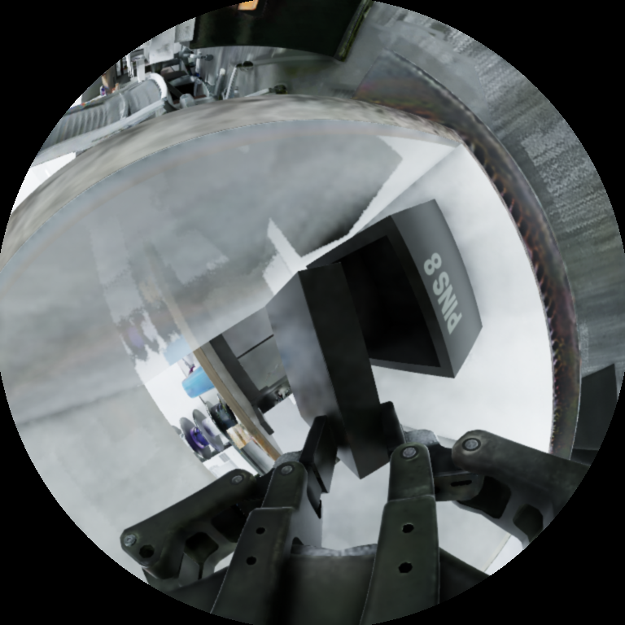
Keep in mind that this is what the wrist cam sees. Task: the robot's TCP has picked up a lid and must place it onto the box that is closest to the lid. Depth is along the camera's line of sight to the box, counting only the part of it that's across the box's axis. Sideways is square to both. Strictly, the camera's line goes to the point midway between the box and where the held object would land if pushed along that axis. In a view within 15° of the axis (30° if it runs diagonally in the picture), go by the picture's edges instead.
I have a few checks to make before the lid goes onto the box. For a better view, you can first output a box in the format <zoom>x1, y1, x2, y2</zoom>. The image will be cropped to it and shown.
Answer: <zoom>235, 120, 625, 510</zoom>
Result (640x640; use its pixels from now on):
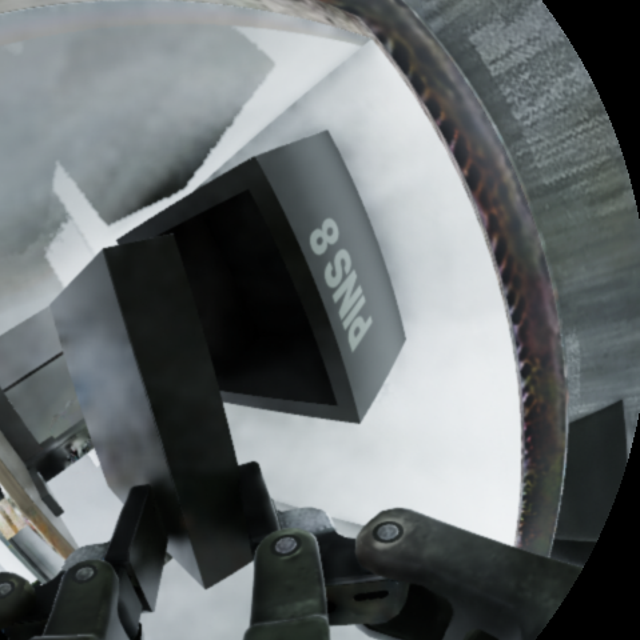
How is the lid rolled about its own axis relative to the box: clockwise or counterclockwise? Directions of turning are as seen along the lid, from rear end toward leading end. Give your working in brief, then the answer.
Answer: Across its leading end, its midline runs from (113, 274) to (183, 506)
Matched to the box, that would run from (115, 272) to (179, 504)
So it's rolled about 3° counterclockwise
Answer: Counterclockwise
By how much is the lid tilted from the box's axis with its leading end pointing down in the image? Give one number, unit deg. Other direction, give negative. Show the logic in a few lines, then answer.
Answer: Leading end at (151, 399)
10 mm back along its center line: (127, 409)
If it were straight, that would be at (131, 415)
The difference has a component of 7.3 px up in the image
At about 2.67 px/mm, that's 7.3 / 2.67 = 2.7 mm
Its rear end leans asin(2.7 / 10) = 16° that way, so its leading end points down in the image
Answer: 16
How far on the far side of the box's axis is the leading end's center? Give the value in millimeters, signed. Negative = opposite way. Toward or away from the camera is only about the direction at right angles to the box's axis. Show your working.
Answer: Leading end at (151, 399), box at (224, 317)
Gap along the axis ≈ 43.2 mm
Pushed straight on, it lands at (224, 339)
Its miss has a component of 13.6 px away from the camera
Scale that way ≈ 1.35 px/mm
Offset = 13.6 / 1.35 = 10.1 mm
Answer: 10.1
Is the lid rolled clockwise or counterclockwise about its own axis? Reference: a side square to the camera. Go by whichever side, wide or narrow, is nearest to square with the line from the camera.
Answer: Clockwise
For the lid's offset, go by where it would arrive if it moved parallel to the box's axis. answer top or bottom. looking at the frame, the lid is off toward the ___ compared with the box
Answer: bottom
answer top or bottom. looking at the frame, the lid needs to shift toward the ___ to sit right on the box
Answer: top
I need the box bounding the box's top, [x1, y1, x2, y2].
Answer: [116, 156, 361, 424]
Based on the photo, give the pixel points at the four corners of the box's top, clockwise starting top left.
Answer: (116, 241), (253, 156), (361, 424), (203, 400)
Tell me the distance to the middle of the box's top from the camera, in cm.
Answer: 14.9 cm
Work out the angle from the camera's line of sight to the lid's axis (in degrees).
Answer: 70
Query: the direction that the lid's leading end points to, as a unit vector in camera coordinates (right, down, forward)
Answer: [0.90, -0.27, 0.35]
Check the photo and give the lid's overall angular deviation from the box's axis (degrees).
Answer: 16
